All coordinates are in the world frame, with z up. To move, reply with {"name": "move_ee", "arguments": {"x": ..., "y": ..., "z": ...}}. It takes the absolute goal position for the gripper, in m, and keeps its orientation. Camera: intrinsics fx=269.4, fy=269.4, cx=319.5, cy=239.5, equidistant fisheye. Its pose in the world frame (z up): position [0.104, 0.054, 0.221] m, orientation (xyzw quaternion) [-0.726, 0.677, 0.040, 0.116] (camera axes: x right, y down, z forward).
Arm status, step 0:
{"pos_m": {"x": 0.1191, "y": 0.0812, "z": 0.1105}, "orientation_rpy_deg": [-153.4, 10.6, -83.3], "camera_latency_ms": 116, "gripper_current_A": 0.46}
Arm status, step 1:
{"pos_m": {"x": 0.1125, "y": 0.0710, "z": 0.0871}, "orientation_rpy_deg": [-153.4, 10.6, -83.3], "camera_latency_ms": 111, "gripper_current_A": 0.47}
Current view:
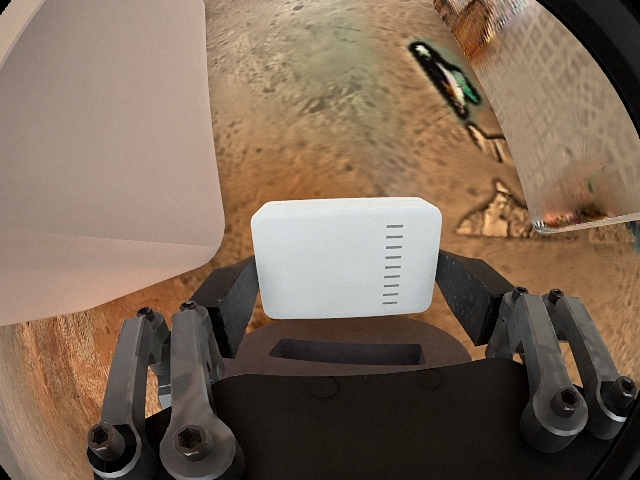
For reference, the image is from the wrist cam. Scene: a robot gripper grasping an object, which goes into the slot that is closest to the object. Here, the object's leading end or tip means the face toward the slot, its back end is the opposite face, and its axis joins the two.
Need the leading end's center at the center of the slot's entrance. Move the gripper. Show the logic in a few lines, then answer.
Now at {"x": 0.1125, "y": 0.0710, "z": 0.0871}
Move by {"x": -0.0260, "y": -0.0014, "z": -0.0059}
x: 0.1125 - 0.0260 = 0.0865
y: 0.0710 - 0.0014 = 0.0696
z: 0.0871 - 0.0059 = 0.0812
=> {"name": "move_ee", "arguments": {"x": 0.0865, "y": 0.0696, "z": 0.0812}}
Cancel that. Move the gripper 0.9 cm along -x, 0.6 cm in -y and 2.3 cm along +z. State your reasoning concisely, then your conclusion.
Now at {"x": 0.1125, "y": 0.0710, "z": 0.0871}
Move by {"x": -0.0090, "y": -0.0060, "z": 0.0230}
x: 0.1125 - 0.0090 = 0.1035
y: 0.0710 - 0.0060 = 0.0650
z: 0.0871 + 0.0230 = 0.1101
=> {"name": "move_ee", "arguments": {"x": 0.1035, "y": 0.0650, "z": 0.1101}}
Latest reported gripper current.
0.47 A
